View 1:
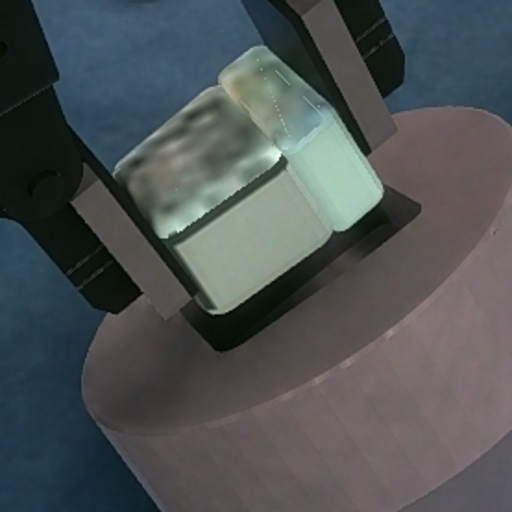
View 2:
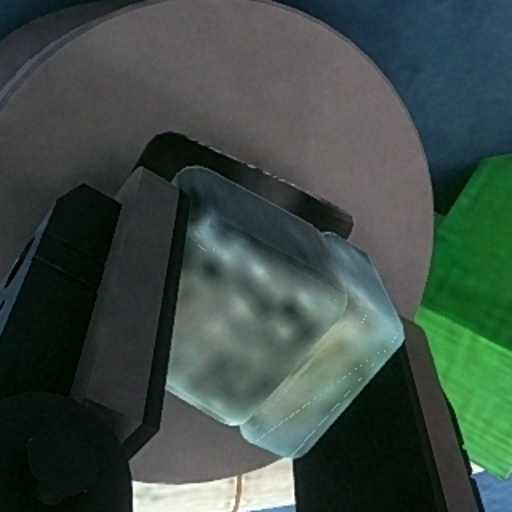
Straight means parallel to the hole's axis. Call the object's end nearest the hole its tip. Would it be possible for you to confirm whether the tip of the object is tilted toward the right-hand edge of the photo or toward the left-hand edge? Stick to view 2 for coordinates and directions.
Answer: It is tilted toward the right-hand edge.
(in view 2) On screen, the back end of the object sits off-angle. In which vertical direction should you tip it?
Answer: Up
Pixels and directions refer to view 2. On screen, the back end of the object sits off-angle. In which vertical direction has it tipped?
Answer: Down
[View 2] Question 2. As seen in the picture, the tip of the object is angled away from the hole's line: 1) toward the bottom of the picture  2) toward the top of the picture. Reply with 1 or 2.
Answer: 2
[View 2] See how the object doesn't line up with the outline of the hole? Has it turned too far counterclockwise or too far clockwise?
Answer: clockwise
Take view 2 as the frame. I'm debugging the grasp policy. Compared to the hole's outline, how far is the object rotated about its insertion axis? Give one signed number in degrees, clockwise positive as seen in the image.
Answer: 3.2°
